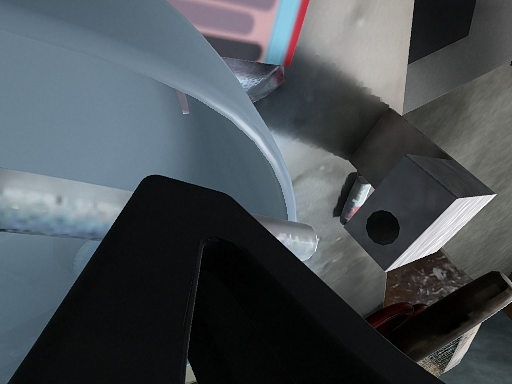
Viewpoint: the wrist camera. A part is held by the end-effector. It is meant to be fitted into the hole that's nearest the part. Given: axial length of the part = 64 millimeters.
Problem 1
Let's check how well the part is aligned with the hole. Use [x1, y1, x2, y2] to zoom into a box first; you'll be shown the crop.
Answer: [220, 150, 430, 360]
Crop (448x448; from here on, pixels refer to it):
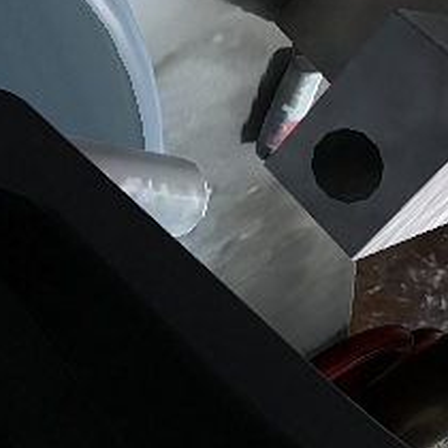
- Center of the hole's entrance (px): [346, 165]
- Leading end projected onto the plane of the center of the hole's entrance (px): [345, 165]

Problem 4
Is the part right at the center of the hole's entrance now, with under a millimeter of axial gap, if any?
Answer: No
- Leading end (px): [186, 198]

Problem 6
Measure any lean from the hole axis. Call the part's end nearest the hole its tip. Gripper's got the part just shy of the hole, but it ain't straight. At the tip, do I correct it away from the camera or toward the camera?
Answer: Away

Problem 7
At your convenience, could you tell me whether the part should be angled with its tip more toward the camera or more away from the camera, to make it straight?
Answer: Away
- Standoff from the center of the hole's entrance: 34 mm
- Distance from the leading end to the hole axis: 0 mm
